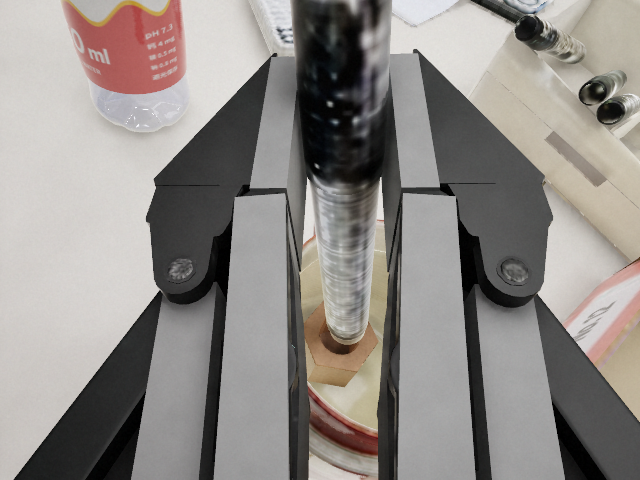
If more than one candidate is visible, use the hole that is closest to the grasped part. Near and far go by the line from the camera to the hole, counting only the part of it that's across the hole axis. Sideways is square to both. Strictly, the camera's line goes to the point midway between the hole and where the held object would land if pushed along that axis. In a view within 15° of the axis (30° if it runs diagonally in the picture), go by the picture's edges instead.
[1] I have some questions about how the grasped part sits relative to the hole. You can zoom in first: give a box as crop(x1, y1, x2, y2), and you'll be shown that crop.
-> crop(290, 230, 440, 380)
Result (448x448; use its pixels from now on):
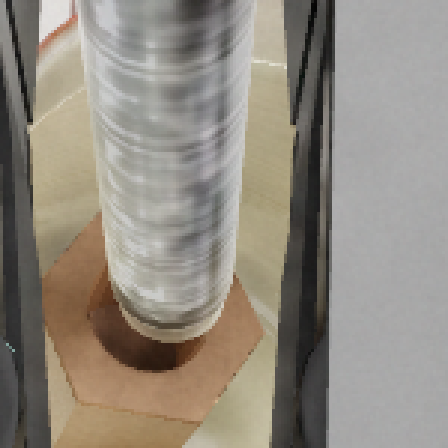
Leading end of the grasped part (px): (171, 295)
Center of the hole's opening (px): (149, 310)
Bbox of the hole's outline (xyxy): [87, 252, 210, 372]
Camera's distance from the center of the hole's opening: 20.2 cm
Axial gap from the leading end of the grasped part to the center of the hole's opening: 11.1 mm
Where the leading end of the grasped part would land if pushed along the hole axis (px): (155, 322)
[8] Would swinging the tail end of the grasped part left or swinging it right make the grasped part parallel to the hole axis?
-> Right
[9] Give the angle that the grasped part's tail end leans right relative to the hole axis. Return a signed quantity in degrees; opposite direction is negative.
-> -12
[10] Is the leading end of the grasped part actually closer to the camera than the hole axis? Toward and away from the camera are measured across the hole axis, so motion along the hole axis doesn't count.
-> Yes
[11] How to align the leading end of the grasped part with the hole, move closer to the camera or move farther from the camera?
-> Farther
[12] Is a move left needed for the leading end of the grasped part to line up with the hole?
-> Yes
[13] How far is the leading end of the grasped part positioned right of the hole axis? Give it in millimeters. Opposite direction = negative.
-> 1.7
